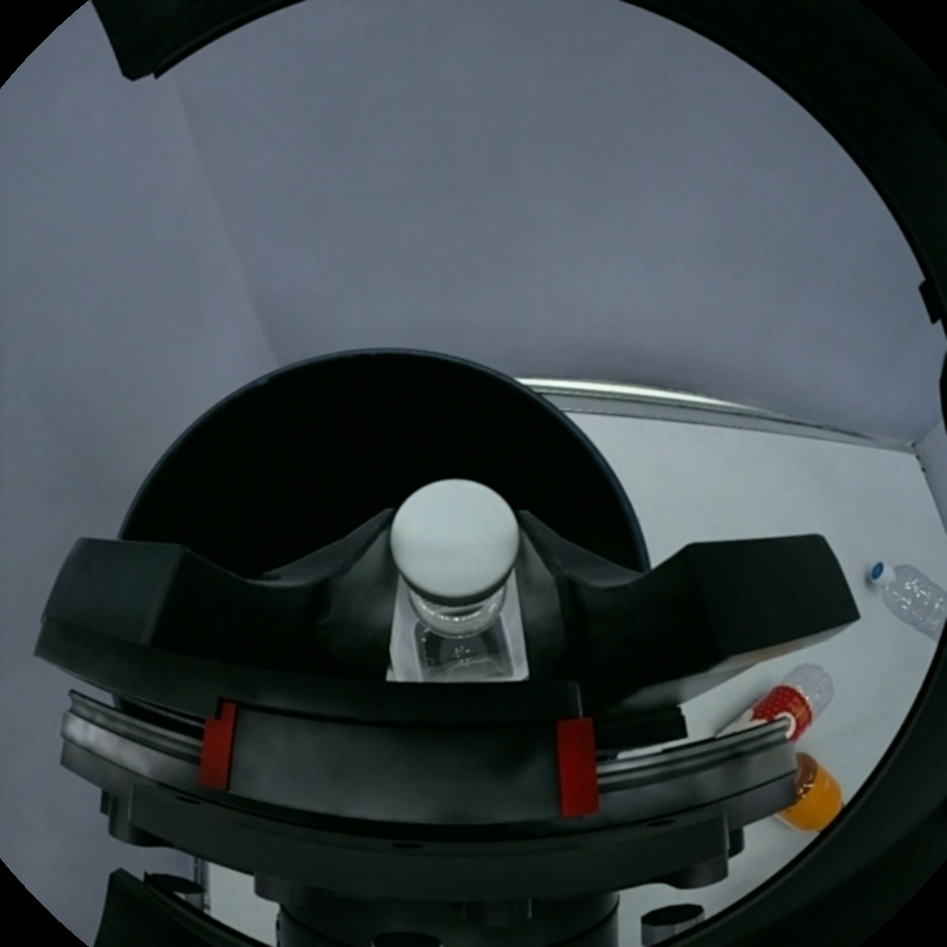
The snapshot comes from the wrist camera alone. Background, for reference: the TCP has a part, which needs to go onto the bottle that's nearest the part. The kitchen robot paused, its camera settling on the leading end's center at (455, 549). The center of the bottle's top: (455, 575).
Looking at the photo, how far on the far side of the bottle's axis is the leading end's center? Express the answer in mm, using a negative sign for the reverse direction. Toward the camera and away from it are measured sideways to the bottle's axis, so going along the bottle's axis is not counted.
1.5

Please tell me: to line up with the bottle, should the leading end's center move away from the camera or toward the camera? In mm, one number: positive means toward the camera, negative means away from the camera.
1.5

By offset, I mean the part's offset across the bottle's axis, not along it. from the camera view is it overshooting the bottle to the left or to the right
to the right

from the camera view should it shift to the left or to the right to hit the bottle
to the left
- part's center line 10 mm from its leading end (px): (454, 536)
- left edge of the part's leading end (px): (395, 553)
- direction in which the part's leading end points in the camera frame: [-0.01, 0.53, 0.85]
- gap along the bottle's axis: 23.6 mm
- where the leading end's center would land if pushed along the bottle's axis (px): (457, 571)
